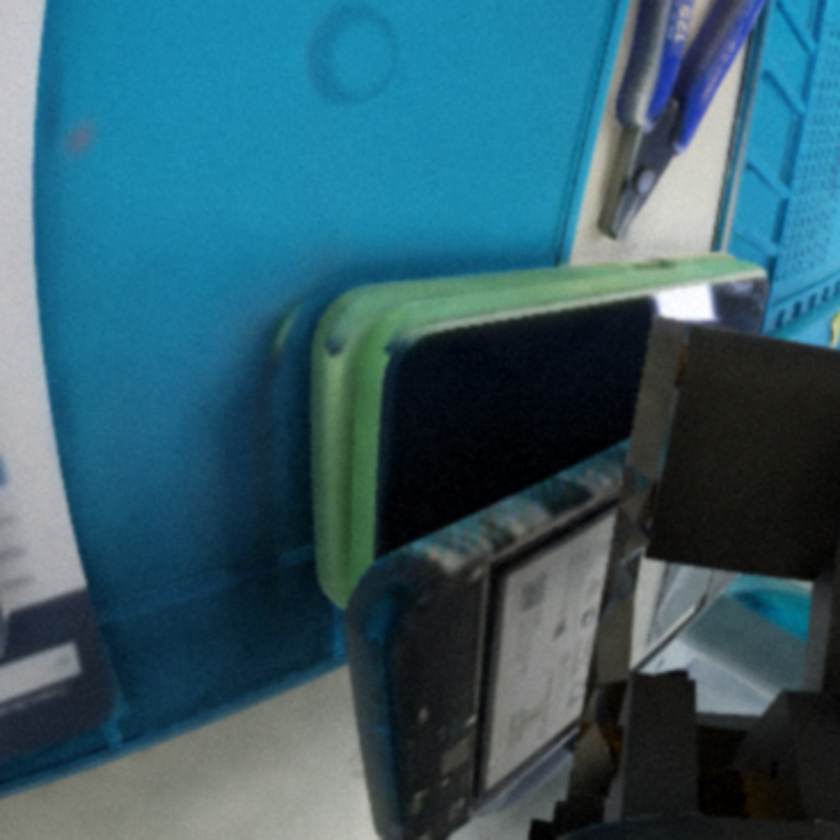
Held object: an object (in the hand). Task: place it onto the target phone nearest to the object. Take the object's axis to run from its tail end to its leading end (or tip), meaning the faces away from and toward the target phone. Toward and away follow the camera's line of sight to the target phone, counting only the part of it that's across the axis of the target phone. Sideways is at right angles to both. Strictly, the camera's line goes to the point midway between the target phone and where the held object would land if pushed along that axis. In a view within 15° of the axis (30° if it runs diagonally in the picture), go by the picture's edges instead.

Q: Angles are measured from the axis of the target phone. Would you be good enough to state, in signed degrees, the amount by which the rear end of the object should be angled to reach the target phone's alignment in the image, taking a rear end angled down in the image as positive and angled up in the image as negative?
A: +2°

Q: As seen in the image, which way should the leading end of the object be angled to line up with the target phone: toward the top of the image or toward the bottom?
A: top

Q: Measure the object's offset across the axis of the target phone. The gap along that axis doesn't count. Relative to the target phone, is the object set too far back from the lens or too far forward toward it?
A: Too far forward toward the lens, 16.6 mm.

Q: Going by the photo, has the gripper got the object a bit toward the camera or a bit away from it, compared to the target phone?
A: A bit toward the camera, 16.6 mm.

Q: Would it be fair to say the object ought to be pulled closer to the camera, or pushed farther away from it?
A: pushed

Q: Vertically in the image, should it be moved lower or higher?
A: Higher
